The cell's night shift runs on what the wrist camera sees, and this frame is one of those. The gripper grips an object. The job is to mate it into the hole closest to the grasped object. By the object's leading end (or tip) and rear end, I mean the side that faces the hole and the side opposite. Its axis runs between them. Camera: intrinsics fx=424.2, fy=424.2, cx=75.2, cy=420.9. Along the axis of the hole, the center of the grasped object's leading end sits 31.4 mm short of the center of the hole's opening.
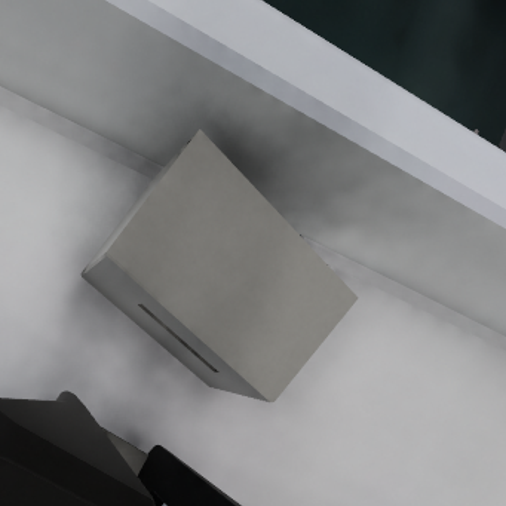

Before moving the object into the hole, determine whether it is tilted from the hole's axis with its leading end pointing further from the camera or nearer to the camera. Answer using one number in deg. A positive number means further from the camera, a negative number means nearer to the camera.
+7

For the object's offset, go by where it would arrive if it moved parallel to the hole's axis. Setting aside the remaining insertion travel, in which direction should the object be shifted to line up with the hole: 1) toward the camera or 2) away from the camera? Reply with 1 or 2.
1

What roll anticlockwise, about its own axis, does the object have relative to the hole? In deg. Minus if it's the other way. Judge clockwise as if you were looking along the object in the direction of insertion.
+12

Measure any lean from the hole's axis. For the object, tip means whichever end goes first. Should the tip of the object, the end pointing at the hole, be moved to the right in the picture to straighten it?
Yes

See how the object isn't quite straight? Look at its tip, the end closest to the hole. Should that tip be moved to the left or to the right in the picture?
Right

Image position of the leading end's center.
(106, 430)

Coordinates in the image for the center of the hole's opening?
(179, 339)

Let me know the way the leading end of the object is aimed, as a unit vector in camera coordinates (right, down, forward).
[0.50, -0.86, 0.07]

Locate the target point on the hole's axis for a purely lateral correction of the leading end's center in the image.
(107, 431)

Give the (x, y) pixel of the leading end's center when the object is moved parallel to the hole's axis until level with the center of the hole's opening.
(176, 340)
